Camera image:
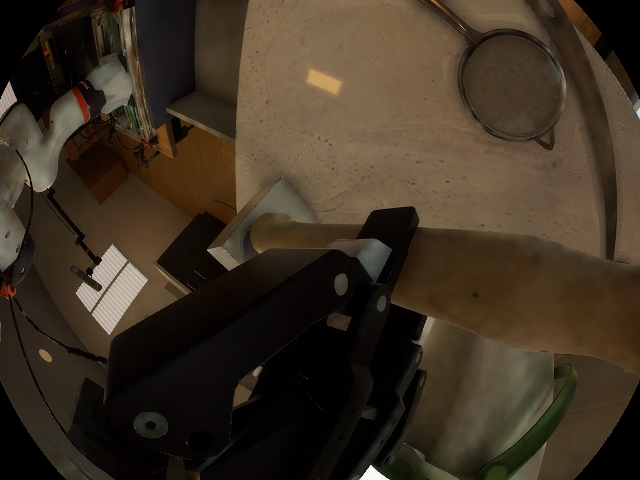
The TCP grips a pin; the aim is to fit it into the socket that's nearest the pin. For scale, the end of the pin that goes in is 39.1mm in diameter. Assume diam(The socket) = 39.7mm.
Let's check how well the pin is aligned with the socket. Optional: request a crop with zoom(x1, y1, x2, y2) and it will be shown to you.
zoom(220, 170, 370, 320)
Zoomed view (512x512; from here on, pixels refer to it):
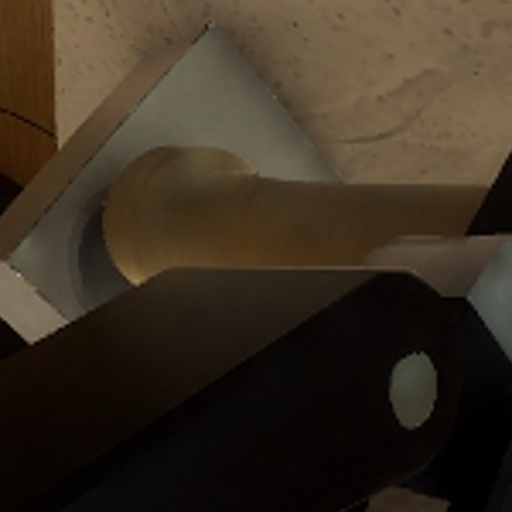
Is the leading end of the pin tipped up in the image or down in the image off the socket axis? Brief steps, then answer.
Leading end at (169, 218)
50 mm back along its center line: (267, 241)
If it were straight, that would be at (293, 190)
The difference has a component of 45.6 px down in the image
At about 4.71 px/mm, that's 45.6 / 4.71 = 9.7 mm
Its tail end leans asin(9.7 / 50) = 11° that way, so its leading end points up in the image
=> Up
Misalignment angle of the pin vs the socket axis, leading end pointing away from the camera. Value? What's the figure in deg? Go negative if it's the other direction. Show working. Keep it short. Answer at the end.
Leading end at (169, 218)
50 mm back along its center line: (267, 241)
If it were straight, that would be at (293, 190)
The difference has a component of 29.7 px closer to the camera
At about 3.57 px/mm, that's 29.7 / 3.57 = 8.3 mm
Its tail end leans asin(8.3 / 50) = 10° that way, so its leading end points farther from the camera
=> 10
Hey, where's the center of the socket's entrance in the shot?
(140, 260)
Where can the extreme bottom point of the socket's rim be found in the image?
(154, 328)
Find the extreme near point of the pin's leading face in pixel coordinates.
(101, 228)
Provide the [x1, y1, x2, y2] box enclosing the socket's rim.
[78, 191, 197, 329]
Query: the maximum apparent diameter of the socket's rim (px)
139 px
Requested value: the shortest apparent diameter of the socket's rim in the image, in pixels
117 px
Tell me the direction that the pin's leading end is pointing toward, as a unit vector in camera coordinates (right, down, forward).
[-0.59, -0.12, 0.80]
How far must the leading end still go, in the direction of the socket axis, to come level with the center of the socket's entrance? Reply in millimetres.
23.0 mm
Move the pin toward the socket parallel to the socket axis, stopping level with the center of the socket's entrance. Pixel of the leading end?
(126, 228)
